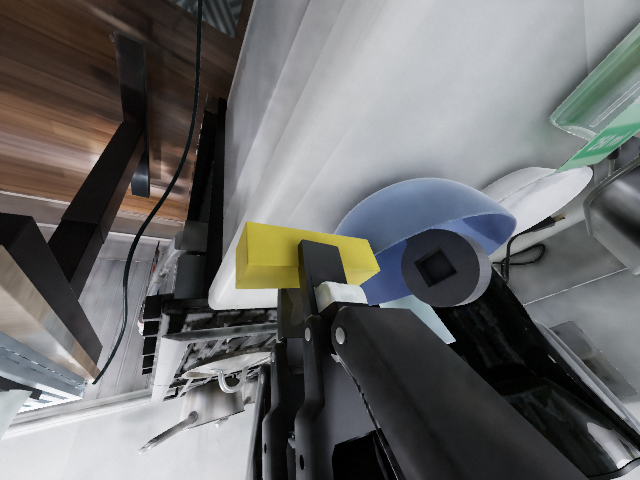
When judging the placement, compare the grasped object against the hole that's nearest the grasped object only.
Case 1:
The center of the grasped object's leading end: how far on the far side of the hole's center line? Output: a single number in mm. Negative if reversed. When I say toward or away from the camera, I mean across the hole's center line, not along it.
+3.7

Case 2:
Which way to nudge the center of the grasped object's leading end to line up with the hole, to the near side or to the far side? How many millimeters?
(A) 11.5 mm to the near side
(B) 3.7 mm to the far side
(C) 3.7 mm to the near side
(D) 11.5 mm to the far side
C

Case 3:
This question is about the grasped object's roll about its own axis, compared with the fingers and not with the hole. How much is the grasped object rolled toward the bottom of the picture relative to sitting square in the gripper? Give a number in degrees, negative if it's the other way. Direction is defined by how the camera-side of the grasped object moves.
+2

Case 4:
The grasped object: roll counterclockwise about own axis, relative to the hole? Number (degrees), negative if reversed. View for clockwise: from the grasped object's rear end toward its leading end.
-1

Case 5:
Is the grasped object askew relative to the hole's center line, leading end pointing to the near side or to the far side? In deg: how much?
0°

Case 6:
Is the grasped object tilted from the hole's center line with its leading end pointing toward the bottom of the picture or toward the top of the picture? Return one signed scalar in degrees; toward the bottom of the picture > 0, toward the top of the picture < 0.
+1
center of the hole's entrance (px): (433, 266)
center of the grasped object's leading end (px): (361, 263)
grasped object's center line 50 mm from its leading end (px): (296, 259)
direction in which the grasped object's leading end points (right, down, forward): [0.85, 0.11, 0.52]
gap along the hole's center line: 83.0 mm
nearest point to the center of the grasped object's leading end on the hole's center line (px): (365, 263)
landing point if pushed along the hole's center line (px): (429, 266)
